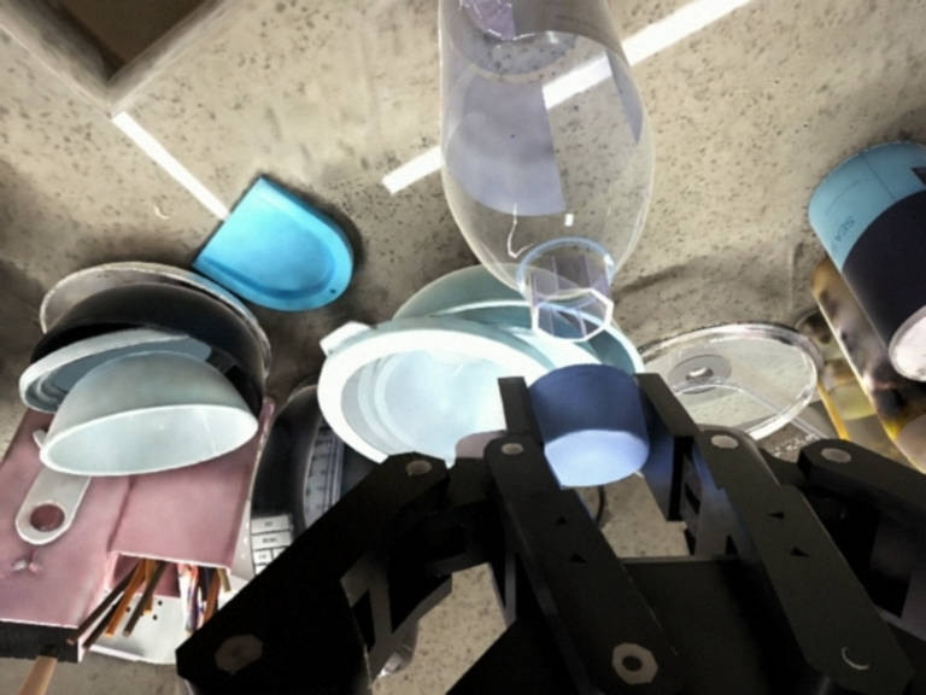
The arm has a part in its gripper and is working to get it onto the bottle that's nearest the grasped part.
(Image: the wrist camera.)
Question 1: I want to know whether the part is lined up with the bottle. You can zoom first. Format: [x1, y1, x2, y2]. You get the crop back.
[400, 240, 710, 550]
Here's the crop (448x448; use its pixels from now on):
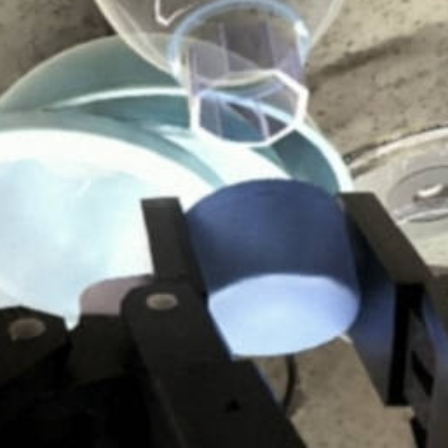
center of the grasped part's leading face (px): [259, 227]
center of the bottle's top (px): [248, 110]
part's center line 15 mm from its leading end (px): [270, 299]
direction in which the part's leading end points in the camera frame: [-0.02, -0.77, 0.63]
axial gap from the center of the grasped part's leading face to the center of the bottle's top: 30.4 mm
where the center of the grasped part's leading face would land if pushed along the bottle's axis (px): [239, 106]

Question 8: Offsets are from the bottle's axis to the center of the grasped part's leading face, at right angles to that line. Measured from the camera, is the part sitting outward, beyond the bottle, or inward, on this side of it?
Inward

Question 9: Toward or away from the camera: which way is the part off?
Toward the camera

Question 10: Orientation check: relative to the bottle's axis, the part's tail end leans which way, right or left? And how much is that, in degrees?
0 degrees
